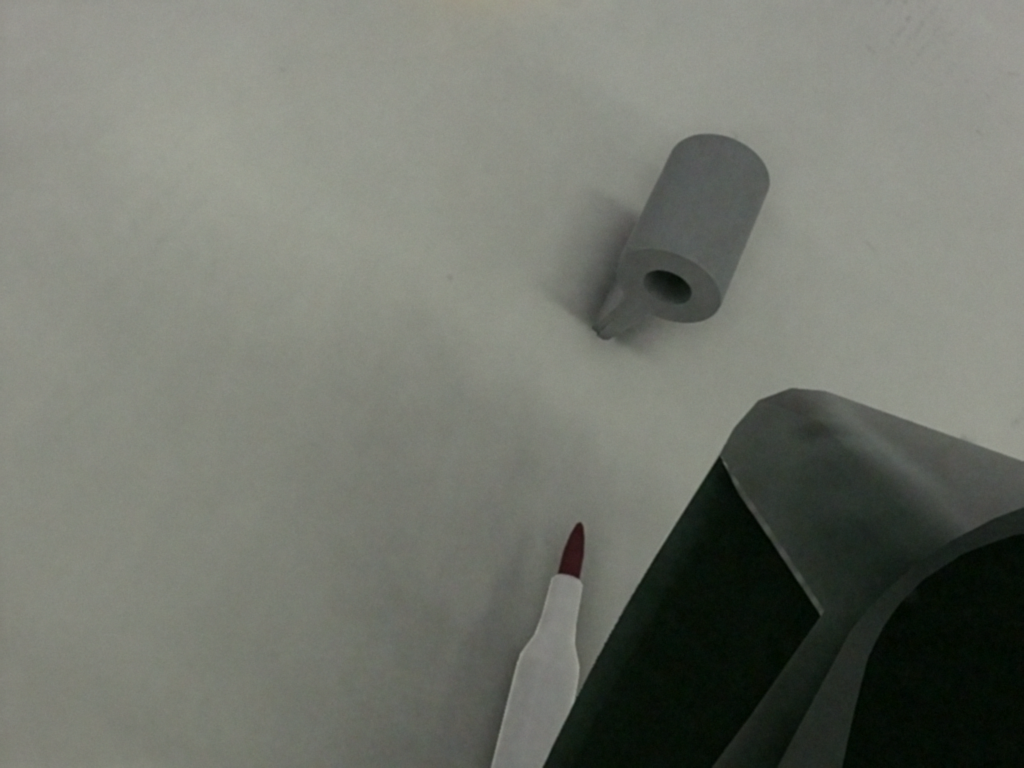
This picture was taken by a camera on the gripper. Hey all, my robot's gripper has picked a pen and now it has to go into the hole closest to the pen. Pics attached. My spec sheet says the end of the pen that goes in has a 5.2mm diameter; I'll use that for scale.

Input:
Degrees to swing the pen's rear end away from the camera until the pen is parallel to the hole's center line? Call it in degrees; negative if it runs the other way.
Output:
0

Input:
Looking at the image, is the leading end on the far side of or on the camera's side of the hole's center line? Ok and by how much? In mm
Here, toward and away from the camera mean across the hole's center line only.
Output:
far side, 9.6 mm

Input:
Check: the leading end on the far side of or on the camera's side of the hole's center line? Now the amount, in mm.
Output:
far side, 9.6 mm

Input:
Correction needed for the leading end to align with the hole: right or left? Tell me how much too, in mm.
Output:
left, 2.5 mm

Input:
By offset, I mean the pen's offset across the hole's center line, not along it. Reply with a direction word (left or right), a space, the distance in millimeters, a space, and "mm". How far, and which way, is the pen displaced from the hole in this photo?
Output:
right 2.5 mm

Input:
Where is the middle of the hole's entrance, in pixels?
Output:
(667, 287)

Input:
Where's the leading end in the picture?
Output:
(580, 522)

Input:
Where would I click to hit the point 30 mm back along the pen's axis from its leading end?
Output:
(535, 725)

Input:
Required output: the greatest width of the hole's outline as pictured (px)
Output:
51 px

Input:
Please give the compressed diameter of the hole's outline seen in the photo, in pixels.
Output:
30 px

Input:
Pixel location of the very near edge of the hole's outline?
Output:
(673, 273)

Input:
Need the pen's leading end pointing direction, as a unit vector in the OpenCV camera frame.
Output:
[0.24, -0.85, 0.46]

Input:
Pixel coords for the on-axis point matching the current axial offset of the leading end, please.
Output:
(575, 492)

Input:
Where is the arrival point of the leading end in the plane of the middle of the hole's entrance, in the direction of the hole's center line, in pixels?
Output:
(667, 324)

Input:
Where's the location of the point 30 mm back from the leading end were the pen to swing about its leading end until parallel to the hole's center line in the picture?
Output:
(497, 710)

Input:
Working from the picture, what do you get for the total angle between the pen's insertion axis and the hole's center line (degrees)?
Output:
11°
